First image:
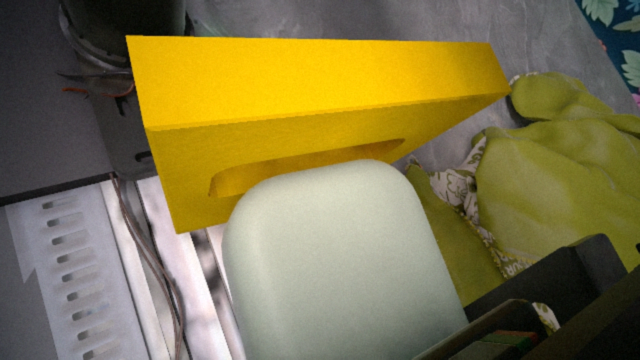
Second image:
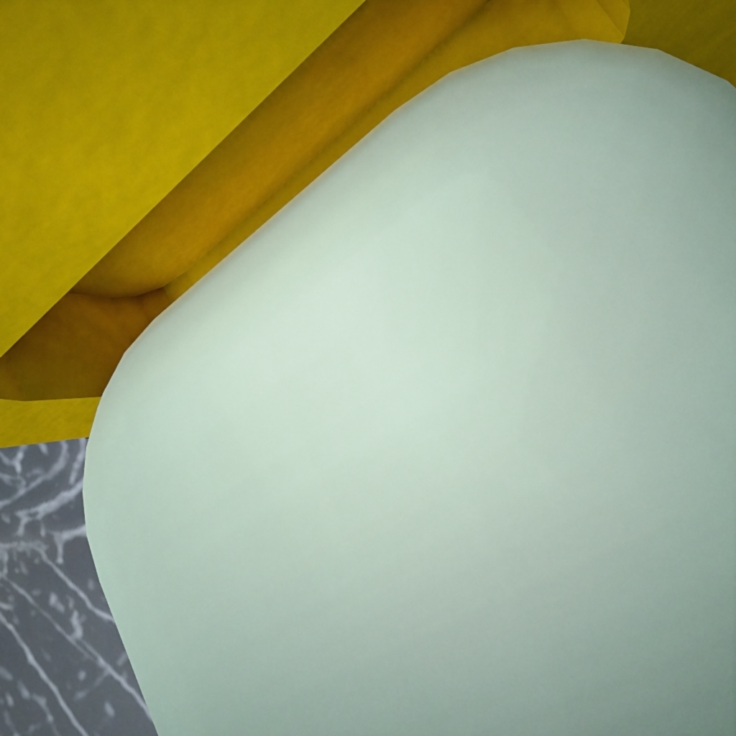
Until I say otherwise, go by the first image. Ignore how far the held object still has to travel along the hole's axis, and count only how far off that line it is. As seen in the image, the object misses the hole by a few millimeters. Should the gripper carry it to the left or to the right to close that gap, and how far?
To the right, 2 mm

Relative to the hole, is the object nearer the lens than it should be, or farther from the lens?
Farther

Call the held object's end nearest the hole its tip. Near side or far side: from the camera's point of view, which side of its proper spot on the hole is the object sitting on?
Far side
